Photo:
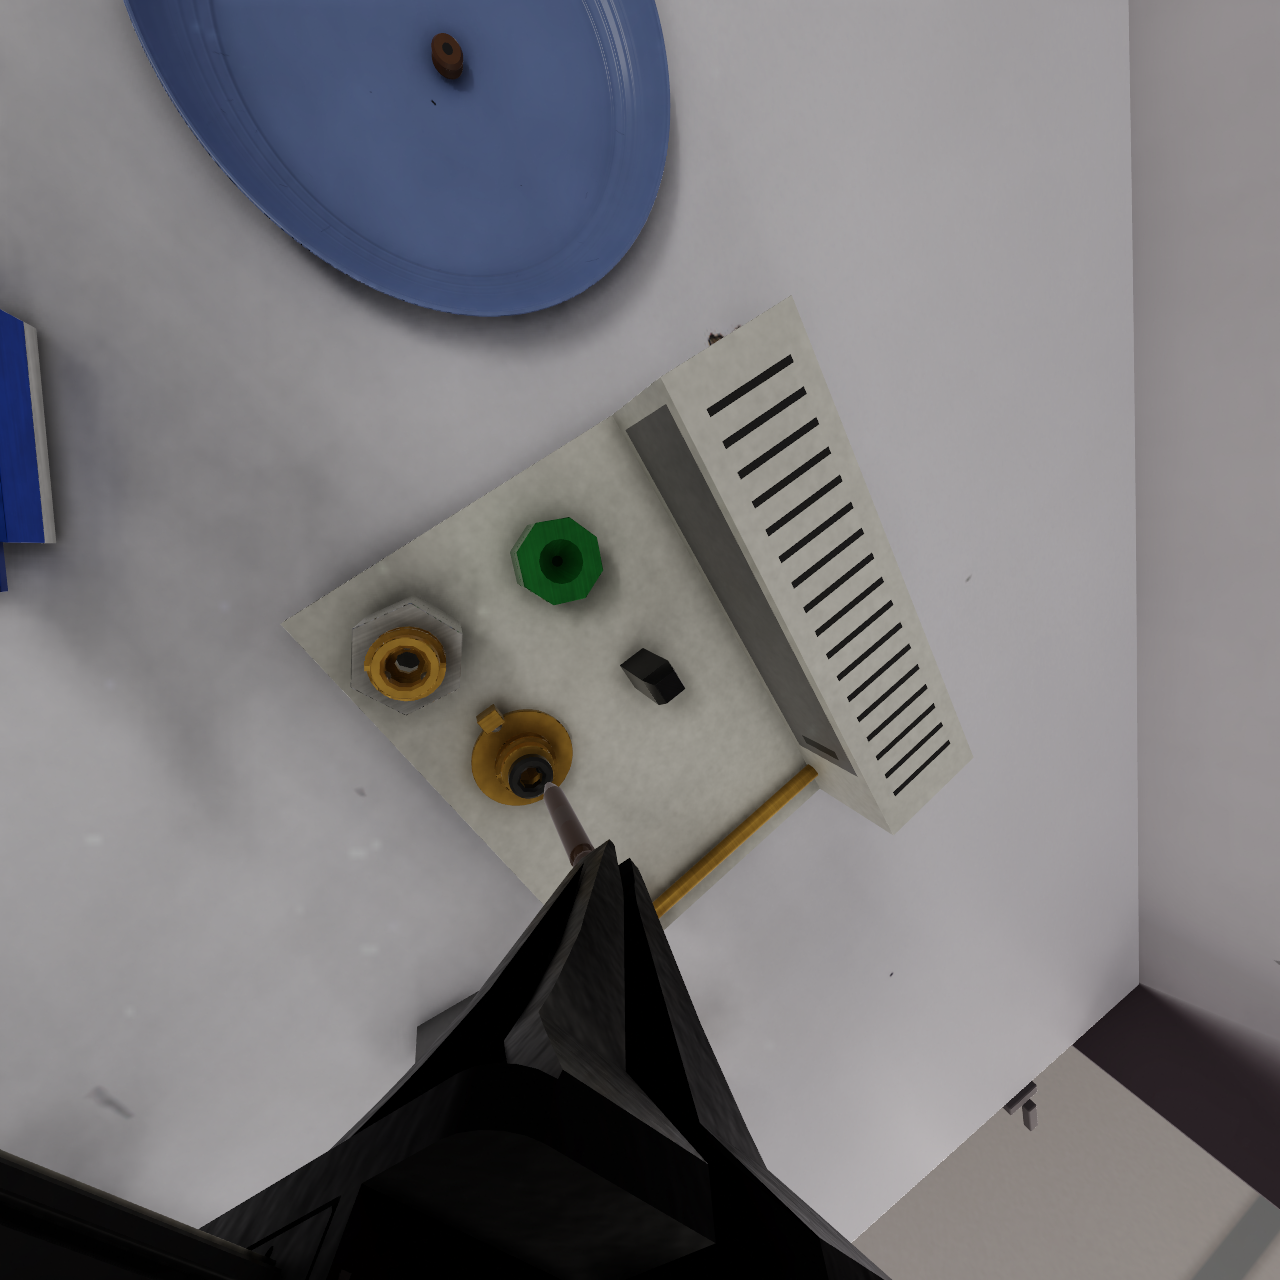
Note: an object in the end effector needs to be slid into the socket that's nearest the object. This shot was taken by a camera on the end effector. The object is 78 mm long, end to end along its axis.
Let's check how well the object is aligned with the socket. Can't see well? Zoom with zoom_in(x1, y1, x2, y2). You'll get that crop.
zoom_in(490, 720, 600, 830)
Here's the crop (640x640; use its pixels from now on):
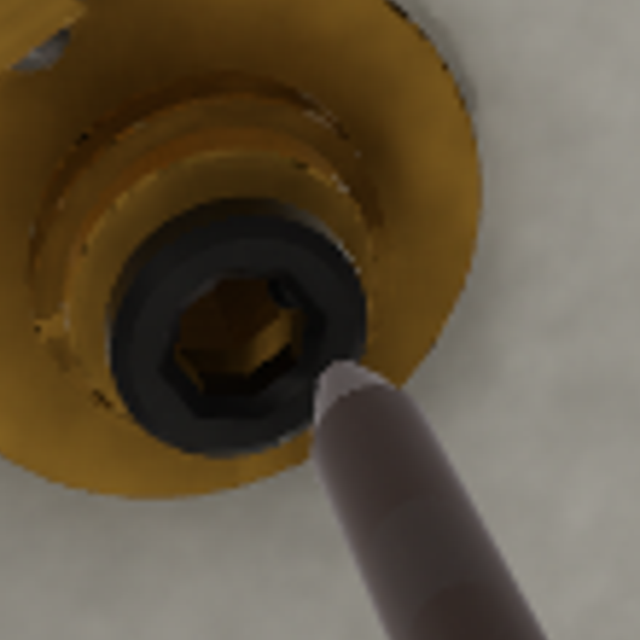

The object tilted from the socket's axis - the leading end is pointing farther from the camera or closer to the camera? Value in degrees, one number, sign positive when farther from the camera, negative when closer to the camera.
5

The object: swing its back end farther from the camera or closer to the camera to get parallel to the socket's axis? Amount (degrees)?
5° farther

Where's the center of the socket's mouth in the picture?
x=243, y=344

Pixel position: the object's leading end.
x=342, y=384

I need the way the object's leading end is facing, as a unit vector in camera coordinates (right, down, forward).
[-0.34, -0.08, 0.94]

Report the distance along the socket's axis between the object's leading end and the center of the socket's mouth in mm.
9.2 mm

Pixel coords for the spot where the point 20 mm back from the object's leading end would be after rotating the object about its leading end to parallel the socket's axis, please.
x=405, y=526

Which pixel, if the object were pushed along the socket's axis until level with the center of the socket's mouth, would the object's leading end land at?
x=317, y=328
